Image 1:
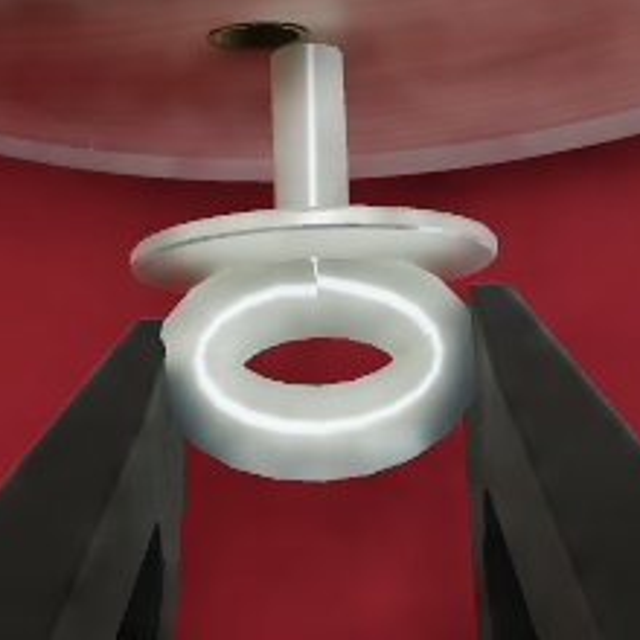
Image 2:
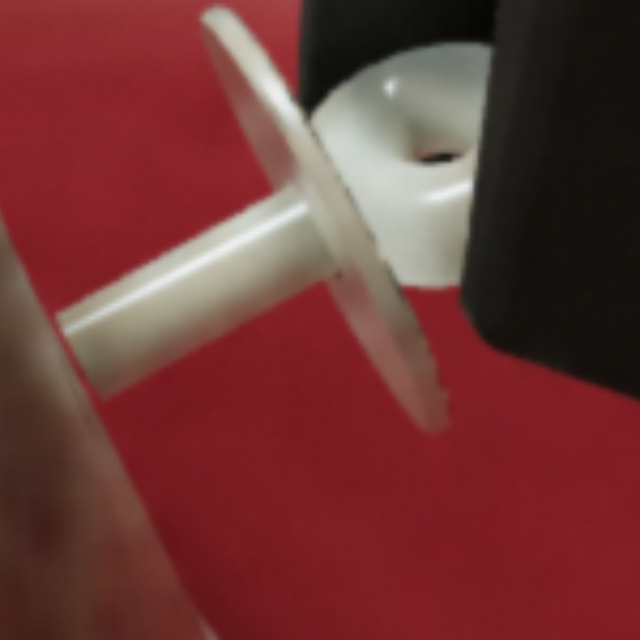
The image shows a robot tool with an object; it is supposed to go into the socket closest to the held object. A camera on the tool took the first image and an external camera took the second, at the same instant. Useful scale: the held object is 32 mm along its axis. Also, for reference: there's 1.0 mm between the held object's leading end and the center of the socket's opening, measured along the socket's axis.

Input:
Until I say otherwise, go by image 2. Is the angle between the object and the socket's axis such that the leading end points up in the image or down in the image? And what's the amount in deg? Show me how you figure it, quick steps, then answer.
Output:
Leading end at (79, 358)
20 mm back along its center line: (386, 187)
If it were straight, that would be at (396, 213)
The difference has a component of 27.2 px up in the image
At about 17.45 px/mm, that's 27.2 / 17.45 = 1.6 mm
Its rear end leans asin(1.6 / 20) = 5° that way, so its leading end points down in the image
So: Down, 5 degrees

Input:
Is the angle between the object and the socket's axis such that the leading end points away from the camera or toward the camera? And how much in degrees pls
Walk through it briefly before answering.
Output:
If it were straight, the object would be seen about 90° from end-on
It's seen about 87° from end-on
Its rear end leans 90 - 87 = 3° toward the camera, so its leading end points away from the camera
So: Away, 3 degrees

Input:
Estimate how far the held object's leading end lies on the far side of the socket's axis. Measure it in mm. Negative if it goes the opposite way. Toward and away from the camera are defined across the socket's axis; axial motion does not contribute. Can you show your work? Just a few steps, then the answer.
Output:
Image 2: leading end at (79, 358), socket at (61, 362)
Image 1: leading end at (306, 55), socket at (258, 39)
Let g be the gap along the axis, d the offset away from image 2's camera, and s the offset downward in image 2
s ≈ 0.2 mm
In image 2 it looks 1.0 mm out along the axis: 1.0 g + 0.02 d = 1.0
In image 1 it looks 3.7 mm across the axis (right is positive): 0.9 d - 0.43 s = 3.7
Solving: g = 0.9 mm, d = 4.2 mm
So: +4.2

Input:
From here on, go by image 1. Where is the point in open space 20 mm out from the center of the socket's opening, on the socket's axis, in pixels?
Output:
(268, 303)

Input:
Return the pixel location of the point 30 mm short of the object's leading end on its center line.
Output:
(322, 457)

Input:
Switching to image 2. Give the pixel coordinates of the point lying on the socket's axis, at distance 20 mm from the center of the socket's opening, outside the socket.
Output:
(391, 212)

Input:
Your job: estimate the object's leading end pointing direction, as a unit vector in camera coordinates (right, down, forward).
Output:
[-0.87, 0.48, -0.02]

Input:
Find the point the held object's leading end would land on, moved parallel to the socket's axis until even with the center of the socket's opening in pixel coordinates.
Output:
(64, 364)

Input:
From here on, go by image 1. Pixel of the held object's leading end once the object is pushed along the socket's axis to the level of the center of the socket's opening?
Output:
(305, 43)

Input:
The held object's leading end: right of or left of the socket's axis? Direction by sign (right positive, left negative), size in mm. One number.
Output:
+3.7
